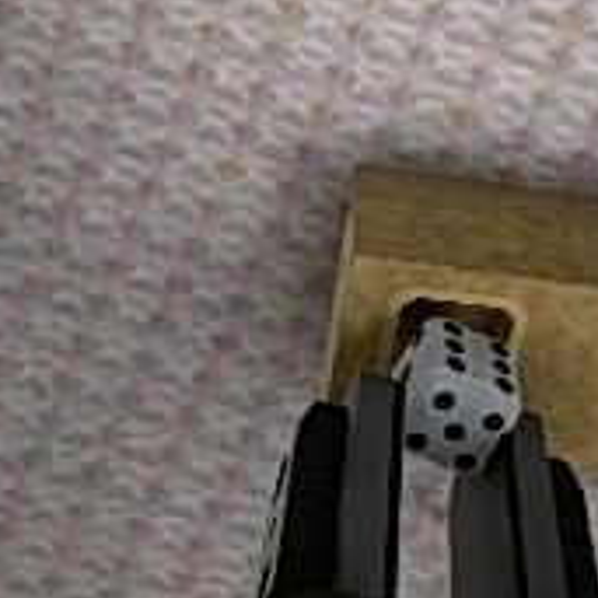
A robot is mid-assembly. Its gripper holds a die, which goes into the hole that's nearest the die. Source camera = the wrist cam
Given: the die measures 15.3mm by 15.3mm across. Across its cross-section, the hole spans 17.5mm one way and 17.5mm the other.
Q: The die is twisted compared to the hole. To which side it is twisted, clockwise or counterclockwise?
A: Clockwise
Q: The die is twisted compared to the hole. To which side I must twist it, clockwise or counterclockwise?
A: Counterclockwise
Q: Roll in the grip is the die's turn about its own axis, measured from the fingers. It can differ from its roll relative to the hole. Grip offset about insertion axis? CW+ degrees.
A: +10°
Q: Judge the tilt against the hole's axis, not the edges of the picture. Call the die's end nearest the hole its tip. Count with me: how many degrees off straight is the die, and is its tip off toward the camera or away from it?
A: 8 degrees, away from the camera.
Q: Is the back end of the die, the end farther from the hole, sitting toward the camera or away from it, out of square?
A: Toward the camera
